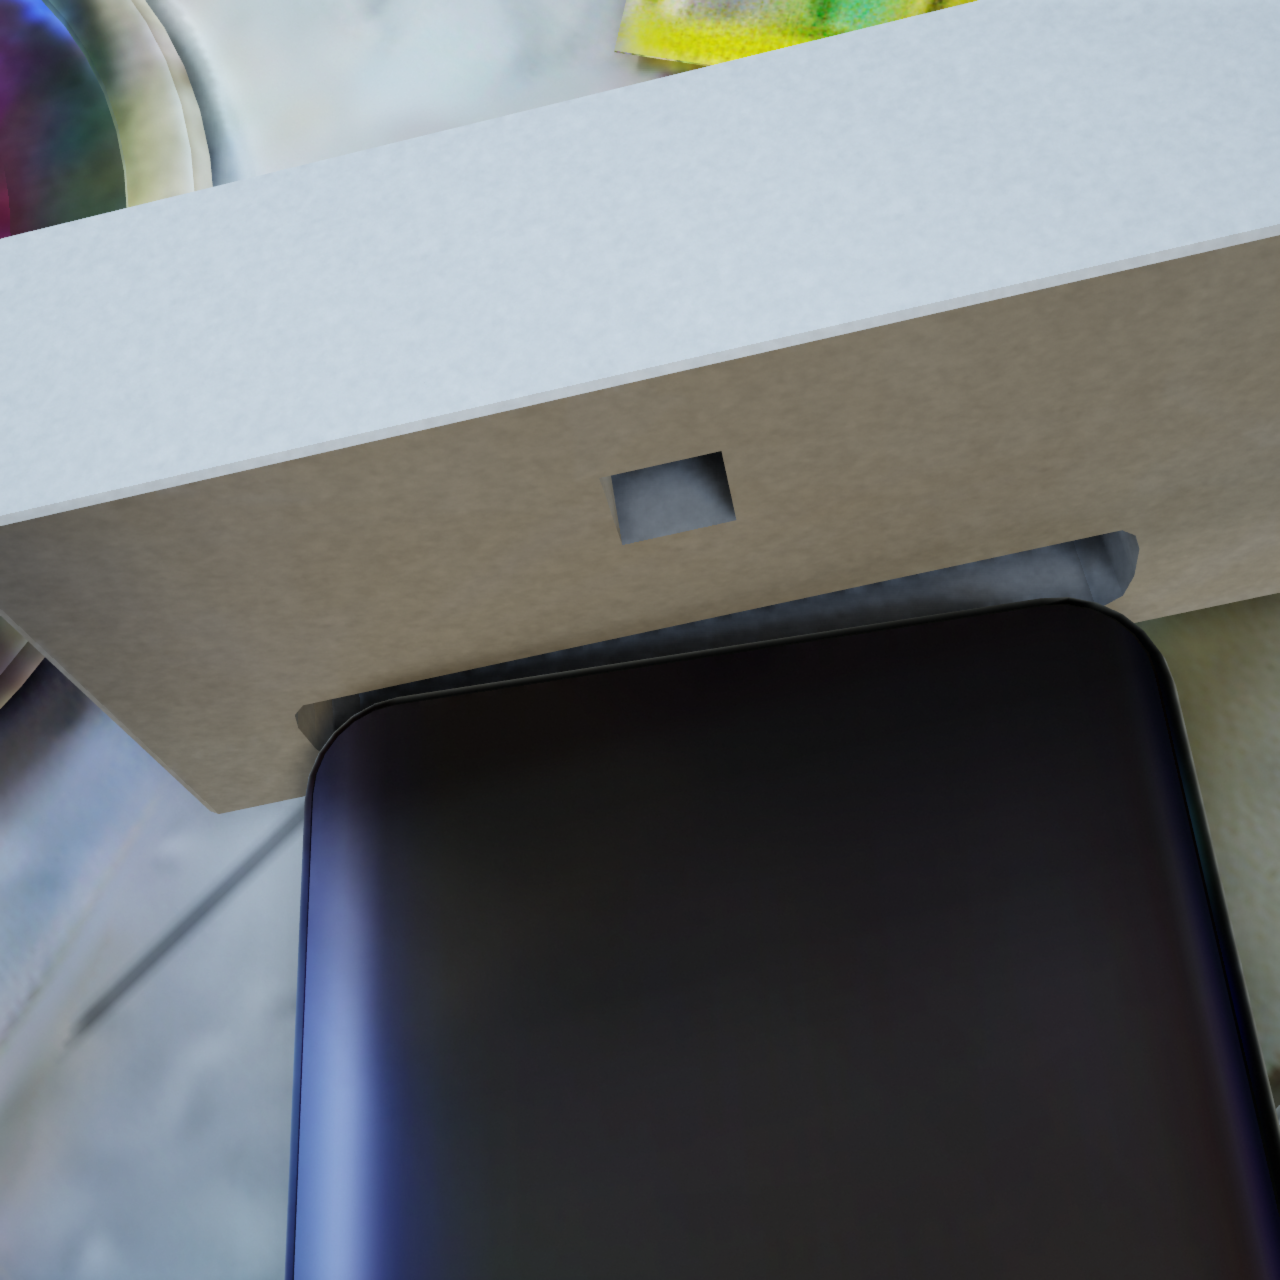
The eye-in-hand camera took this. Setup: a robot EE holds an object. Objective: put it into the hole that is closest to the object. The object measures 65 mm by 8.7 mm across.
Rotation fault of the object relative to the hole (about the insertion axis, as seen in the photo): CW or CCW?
CCW
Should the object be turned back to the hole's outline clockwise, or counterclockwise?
clockwise
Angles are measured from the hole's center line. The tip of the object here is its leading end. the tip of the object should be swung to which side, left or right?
left
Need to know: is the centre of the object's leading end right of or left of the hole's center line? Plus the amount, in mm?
0.0 mm
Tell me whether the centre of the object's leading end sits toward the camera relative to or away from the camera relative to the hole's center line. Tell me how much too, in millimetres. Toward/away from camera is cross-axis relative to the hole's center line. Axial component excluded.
4.5 mm toward
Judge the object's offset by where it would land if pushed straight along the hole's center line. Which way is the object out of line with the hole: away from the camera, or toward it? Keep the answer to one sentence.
It is out of line toward the camera.
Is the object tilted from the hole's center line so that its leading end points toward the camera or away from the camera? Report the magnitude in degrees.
3.7° toward
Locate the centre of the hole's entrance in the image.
(713, 655)
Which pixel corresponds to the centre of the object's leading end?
(714, 661)
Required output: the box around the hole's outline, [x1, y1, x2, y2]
[284, 525, 1144, 769]
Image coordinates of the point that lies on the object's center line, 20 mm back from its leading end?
(736, 914)
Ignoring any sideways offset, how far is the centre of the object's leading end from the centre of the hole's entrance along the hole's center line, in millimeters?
3.0 mm
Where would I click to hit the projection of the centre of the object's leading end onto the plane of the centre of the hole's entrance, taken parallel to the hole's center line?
(708, 627)
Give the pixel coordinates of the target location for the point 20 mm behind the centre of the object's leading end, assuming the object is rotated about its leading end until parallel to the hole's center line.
(761, 905)
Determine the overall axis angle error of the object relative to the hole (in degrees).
6.4
